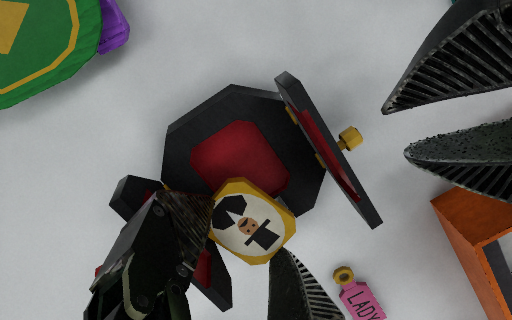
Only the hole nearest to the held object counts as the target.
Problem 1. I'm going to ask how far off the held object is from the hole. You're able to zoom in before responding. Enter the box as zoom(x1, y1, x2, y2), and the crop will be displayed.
zoom(90, 50, 360, 320)
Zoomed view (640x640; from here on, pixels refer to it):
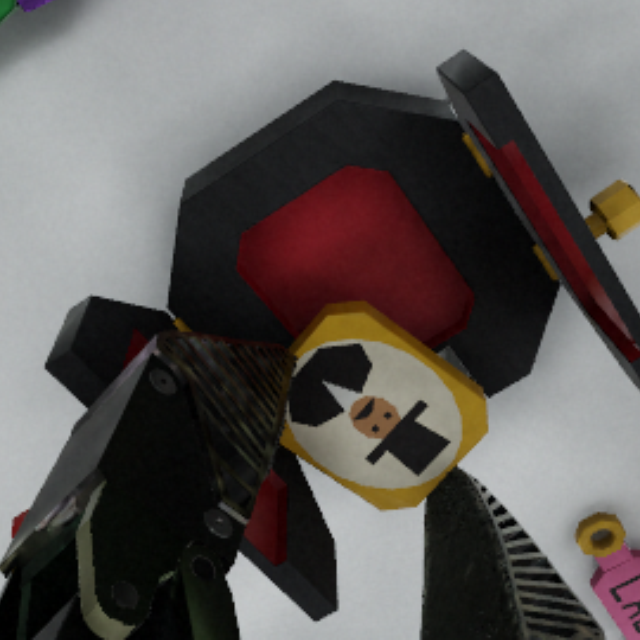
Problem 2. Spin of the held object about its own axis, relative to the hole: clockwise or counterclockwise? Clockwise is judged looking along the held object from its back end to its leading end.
counterclockwise
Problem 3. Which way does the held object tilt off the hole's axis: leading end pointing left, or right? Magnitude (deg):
2° right
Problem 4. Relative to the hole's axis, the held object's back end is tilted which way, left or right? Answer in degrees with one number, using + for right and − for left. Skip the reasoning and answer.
-2
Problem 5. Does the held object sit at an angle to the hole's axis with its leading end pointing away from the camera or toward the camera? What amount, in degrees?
8° away
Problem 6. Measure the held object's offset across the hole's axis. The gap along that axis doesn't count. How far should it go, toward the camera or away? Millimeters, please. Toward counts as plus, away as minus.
+29.4 mm
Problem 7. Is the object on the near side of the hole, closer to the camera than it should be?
No
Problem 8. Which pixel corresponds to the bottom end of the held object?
[372, 401]
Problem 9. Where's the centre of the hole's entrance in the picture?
[359, 284]
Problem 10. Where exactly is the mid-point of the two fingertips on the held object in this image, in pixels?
[368, 399]
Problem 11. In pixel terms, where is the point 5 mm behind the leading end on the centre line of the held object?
[373, 412]
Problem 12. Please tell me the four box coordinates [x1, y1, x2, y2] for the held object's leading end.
[241, 283, 500, 507]
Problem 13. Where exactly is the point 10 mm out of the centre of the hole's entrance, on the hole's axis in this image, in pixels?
[362, 306]
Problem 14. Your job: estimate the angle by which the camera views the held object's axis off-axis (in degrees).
29
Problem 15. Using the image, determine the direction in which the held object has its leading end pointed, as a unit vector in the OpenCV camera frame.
[-0.07, -0.34, 0.94]
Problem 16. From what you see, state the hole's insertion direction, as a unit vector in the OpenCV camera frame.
[-0.12, -0.46, 0.88]
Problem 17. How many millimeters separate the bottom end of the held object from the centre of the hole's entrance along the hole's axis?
4.3 mm
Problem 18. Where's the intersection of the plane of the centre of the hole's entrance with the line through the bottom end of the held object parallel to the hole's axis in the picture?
[370, 390]
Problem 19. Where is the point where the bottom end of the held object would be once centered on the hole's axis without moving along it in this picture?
[360, 293]
